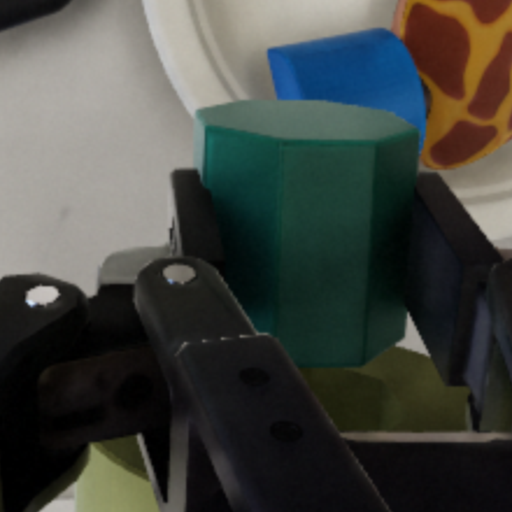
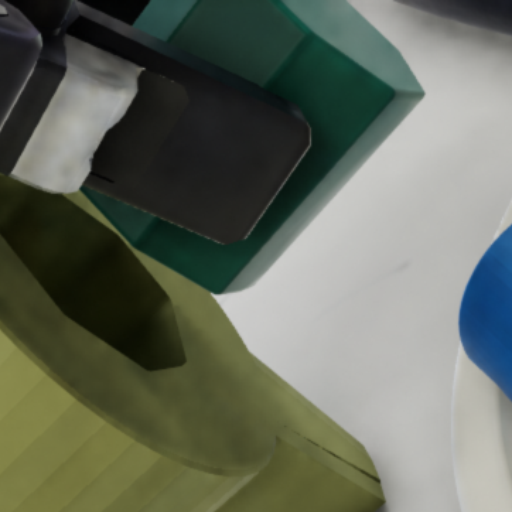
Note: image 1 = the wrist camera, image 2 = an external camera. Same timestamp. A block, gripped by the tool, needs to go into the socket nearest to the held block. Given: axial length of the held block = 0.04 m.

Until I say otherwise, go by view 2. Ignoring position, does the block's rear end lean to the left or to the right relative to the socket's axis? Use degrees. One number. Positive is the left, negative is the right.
5
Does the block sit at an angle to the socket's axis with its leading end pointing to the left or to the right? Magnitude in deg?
5° right
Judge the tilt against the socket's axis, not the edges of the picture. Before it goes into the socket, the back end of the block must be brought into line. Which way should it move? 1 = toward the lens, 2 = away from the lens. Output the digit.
2
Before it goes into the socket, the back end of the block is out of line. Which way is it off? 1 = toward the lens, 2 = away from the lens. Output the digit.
1
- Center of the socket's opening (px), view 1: (289, 398)
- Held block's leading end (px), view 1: (293, 324)
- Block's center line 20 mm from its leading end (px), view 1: (298, 223)
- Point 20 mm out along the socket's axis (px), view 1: (292, 296)
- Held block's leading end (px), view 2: (156, 211)
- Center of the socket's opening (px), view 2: (93, 270)
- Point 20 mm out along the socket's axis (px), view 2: (178, 183)
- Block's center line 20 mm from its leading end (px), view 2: (237, 113)
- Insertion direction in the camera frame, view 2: [-0.65, 0.65, 0.38]
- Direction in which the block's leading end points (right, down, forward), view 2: [-0.58, 0.70, 0.42]
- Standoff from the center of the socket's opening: 14.4 mm
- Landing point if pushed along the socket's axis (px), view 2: (95, 273)
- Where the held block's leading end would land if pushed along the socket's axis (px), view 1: (291, 397)
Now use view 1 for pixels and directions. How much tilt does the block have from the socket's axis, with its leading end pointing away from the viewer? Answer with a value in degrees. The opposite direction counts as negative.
5
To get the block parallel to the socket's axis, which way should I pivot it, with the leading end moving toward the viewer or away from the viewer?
Toward
